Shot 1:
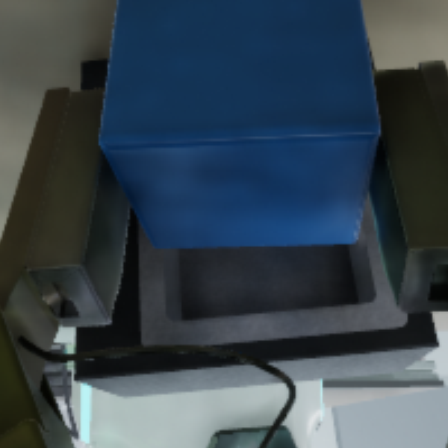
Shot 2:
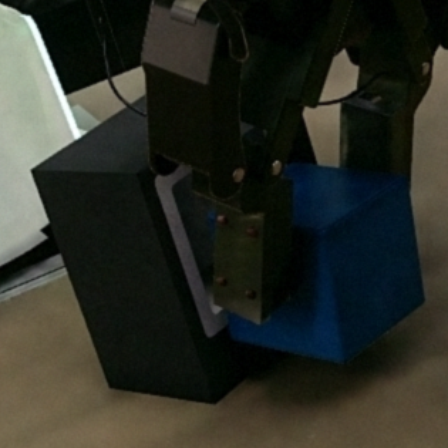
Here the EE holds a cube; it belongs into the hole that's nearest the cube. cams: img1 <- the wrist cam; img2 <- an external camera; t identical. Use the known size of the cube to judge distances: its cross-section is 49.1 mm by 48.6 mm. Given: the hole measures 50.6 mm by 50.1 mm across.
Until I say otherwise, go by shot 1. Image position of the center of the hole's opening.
(259, 213)
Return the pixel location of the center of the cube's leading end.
(251, 160)
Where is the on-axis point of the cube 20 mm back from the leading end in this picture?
(246, 116)
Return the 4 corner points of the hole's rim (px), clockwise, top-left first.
(158, 137), (341, 117), (377, 302), (165, 322)
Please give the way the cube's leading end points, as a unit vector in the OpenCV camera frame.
[0.11, 0.53, 0.84]
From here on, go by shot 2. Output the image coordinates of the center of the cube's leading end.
(261, 249)
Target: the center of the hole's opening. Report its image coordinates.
(237, 217)
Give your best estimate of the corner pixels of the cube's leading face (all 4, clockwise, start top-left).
(205, 213), (292, 159), (312, 283), (229, 341)
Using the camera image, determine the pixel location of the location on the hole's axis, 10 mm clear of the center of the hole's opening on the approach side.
(259, 219)
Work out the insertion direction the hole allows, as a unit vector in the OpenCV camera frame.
[-0.70, -0.03, 0.71]
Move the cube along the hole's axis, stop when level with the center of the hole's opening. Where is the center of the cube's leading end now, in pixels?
(248, 248)
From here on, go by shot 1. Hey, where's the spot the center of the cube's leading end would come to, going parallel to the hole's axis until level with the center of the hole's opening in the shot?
(252, 169)
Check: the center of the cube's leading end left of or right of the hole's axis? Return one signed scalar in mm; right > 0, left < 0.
-0.7
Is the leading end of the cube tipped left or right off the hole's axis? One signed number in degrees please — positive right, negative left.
1
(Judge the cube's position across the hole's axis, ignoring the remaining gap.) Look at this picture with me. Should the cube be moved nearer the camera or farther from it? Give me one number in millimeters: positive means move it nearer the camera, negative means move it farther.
+12.4 mm
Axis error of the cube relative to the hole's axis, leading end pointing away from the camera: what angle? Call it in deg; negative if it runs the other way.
-5
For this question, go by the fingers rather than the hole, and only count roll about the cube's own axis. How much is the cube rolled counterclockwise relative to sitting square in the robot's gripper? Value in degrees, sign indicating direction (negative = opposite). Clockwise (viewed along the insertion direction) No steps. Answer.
-2
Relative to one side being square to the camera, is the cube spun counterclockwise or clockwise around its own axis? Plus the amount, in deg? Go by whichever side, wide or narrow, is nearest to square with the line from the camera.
5° clockwise
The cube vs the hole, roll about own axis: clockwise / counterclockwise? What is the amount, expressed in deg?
5° clockwise
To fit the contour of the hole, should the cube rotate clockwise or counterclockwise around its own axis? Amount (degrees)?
5° counterclockwise
